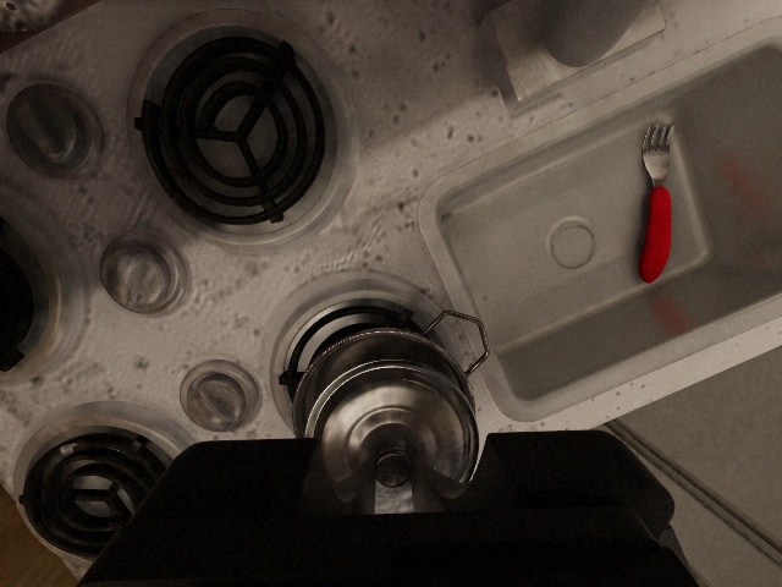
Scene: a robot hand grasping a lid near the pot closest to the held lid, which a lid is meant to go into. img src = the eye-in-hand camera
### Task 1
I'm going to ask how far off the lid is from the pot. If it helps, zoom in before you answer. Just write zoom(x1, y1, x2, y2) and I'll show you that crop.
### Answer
zoom(320, 267, 640, 587)
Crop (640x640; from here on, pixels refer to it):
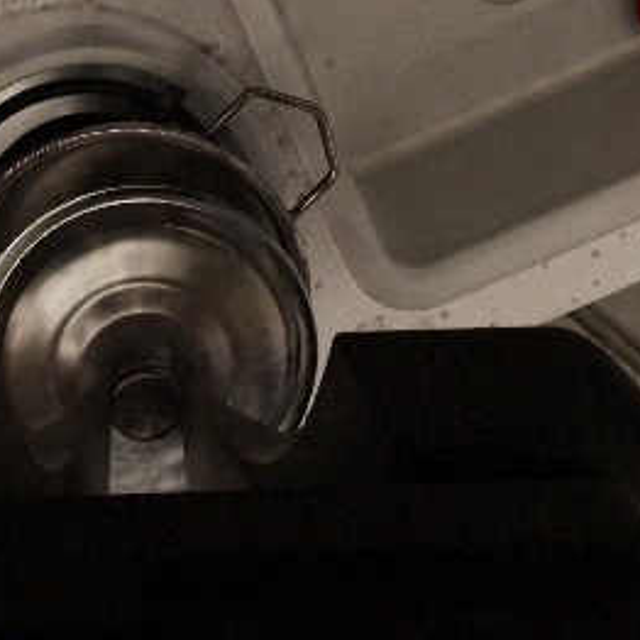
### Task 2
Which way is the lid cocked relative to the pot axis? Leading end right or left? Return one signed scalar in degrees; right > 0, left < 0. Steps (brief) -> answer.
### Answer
Leading end at [144, 353]
20 mm back along its center line: [145, 403]
If it were straight, that would be at [146, 411]
The difference has a component of 0.3 px left
At about 4.37 px/mm, that's 0.3 / 4.37 = 0.1 mm
Its tail end leans asin(0.1 / 20) = 0° that way
Final answer: 0
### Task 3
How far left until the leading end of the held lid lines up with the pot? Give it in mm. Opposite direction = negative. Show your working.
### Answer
Leading end at [144, 353], pot at [128, 303]
Gap along the axis ≈ 7.4 mm
Pushed straight in, it lands at [143, 335]
Its miss has a component of 14.1 px right
Scale that way ≈ 3.66 px/mm
Offset = 14.1 / 3.66 = 3.9 mm
Final answer: 3.9
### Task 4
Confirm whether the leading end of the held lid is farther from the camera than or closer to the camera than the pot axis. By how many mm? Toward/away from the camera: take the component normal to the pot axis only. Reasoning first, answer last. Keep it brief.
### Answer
Leading end at [144, 353], pot at [128, 303]
Gap along the axis ≈ 7.4 mm
Pushed straight in, it lands at [143, 335]
Its miss has a component of 32.3 px farther from the camera
Scale that way ≈ 3.34 px/mm
Offset = 32.3 / 3.34 = 9.7 mm
Final answer: 9.7 mm farther
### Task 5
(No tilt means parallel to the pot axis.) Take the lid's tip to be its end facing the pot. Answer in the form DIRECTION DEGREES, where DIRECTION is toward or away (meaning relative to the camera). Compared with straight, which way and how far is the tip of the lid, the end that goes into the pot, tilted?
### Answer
away 5
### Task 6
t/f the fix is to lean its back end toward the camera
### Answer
false
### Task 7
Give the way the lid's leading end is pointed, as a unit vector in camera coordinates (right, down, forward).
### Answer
[-0.02, -0.07, 1.00]
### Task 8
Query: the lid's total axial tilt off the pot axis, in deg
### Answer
5
